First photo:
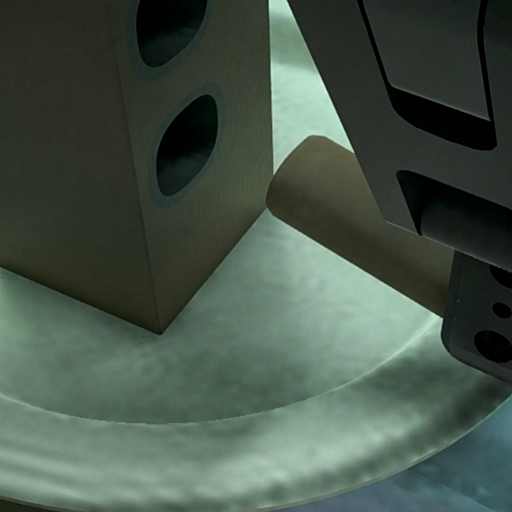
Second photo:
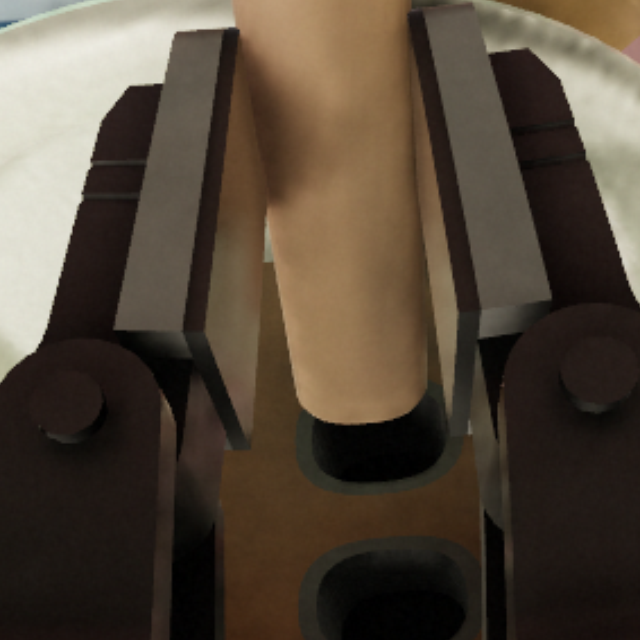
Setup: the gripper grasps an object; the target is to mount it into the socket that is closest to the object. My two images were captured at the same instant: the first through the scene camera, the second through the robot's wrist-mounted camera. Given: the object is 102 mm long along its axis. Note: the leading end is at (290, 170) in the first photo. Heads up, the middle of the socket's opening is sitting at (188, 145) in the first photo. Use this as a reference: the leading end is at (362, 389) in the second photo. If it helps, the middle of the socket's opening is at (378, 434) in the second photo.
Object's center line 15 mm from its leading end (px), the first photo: (359, 211)
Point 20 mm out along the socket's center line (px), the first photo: (280, 177)
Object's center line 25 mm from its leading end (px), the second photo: (350, 265)
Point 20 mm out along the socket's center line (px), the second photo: (365, 381)
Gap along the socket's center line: 22 mm
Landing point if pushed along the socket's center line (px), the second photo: (377, 446)
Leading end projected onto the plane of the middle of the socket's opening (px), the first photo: (188, 134)

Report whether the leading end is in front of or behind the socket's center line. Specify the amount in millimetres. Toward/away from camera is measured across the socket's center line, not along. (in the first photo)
1 mm in front

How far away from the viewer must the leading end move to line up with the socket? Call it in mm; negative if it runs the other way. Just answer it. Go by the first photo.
1

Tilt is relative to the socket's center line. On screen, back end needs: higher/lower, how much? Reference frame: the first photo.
Higher, 11°

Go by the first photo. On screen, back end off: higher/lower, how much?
Lower, 11°

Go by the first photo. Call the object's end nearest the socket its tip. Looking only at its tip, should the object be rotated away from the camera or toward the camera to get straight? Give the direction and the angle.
Away from the camera, 5°

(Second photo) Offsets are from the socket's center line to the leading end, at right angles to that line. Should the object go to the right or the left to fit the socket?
It should go to the right.

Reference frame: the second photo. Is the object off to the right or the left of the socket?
It's off to the left.
